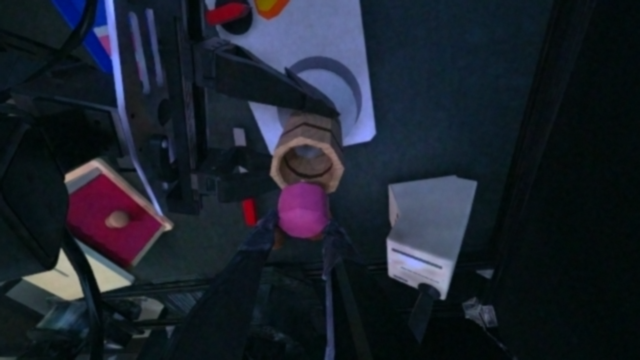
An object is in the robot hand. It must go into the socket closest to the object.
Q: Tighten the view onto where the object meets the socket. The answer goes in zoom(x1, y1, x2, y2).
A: zoom(220, 110, 350, 240)
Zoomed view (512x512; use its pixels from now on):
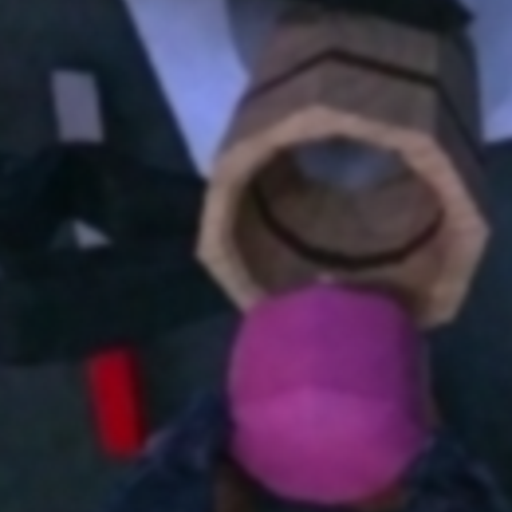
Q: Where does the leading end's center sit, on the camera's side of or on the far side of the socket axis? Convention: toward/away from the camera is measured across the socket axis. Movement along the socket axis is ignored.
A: Far side
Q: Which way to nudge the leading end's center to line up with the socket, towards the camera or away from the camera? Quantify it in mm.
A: Towards, 9.7 mm
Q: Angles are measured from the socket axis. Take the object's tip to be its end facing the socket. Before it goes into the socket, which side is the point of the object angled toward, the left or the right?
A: It's angled toward the left.
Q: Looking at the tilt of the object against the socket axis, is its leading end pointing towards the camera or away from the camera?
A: Towards
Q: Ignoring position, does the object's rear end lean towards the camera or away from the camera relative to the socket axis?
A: Away
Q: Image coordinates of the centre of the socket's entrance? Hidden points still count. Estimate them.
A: (341, 242)
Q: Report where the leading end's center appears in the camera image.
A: (332, 321)
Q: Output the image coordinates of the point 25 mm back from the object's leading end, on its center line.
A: (322, 473)
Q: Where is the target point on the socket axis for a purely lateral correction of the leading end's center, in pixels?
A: (336, 269)
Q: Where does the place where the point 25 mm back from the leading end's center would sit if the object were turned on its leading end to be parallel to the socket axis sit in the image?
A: (310, 441)
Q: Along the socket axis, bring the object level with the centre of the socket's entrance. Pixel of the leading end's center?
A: (337, 293)
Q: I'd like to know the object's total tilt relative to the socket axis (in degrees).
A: 16°
